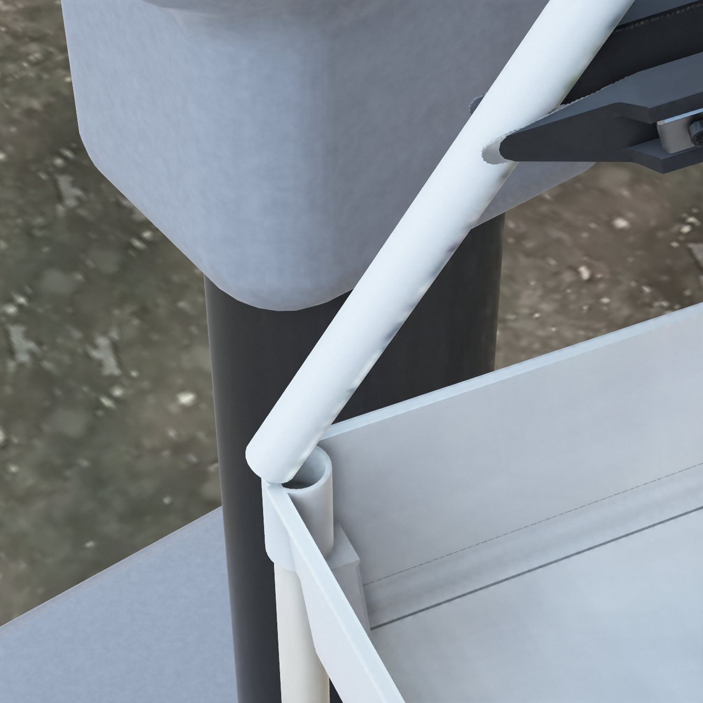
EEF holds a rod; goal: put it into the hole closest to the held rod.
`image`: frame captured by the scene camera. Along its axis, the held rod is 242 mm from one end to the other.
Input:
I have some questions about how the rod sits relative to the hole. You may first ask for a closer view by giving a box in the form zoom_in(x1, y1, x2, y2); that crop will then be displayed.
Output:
zoom_in(170, 320, 400, 550)
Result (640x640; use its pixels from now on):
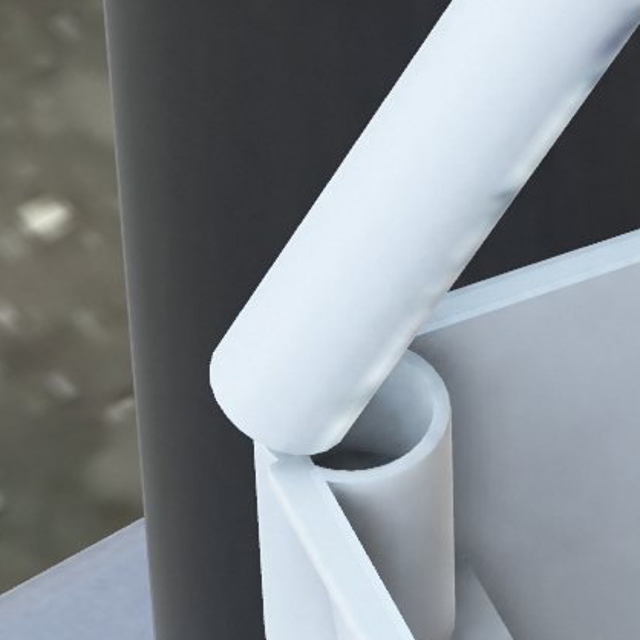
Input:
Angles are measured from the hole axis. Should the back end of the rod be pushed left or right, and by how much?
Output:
Left, 26.8°
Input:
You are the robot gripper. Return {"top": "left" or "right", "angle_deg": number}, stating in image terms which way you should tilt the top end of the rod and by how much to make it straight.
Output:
{"top": "left", "angle_deg": 26.8}
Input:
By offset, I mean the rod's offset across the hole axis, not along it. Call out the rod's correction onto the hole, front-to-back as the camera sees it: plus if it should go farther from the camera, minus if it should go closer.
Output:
+0.8 mm
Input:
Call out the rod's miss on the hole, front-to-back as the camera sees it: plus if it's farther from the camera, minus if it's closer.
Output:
-0.8 mm
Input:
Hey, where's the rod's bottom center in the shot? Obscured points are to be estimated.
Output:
(279, 394)
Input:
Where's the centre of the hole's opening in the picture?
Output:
(351, 408)
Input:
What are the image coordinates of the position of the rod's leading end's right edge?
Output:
(349, 413)
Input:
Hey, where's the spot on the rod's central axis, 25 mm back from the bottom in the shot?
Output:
(397, 224)
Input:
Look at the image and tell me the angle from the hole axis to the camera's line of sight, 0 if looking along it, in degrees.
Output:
42.0
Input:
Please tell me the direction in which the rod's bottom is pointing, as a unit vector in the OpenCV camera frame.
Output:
[-0.45, 0.64, 0.63]
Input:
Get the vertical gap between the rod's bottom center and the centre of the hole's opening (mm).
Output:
3.3
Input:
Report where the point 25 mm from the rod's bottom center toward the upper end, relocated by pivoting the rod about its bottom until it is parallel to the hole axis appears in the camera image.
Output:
(268, 204)
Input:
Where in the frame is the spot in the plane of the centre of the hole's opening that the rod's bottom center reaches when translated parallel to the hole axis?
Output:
(280, 418)
